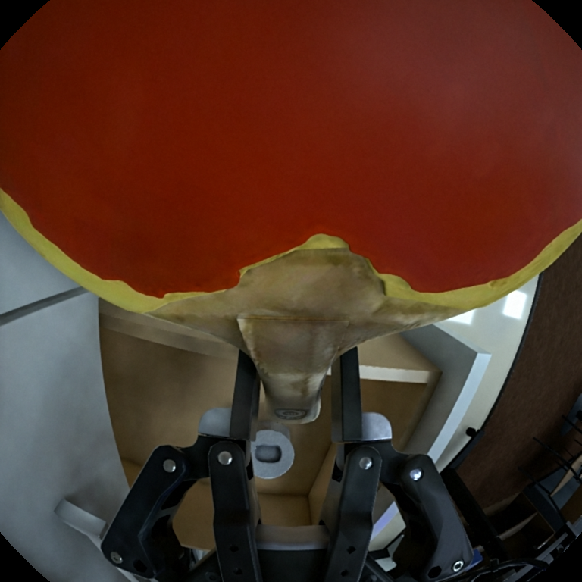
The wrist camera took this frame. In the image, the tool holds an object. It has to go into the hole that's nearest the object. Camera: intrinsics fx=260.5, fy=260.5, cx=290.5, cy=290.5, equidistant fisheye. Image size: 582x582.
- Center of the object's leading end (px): (292, 404)
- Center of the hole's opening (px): (268, 453)
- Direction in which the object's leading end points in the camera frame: [-0.02, 0.62, 0.78]
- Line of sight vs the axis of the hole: 9 degrees
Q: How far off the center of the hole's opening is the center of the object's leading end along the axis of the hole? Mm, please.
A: Hard to tell when looking along the axis: about 166 to 202 mm. A side view would settle it.
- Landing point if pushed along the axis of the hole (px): (271, 451)
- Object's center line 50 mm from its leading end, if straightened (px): (308, 367)
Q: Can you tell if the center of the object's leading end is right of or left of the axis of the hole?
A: Right
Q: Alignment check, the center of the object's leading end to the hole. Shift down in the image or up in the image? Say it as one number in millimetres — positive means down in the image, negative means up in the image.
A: 2.4
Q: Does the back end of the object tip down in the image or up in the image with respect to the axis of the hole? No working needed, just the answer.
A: Down
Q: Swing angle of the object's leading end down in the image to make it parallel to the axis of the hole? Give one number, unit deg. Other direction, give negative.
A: 6
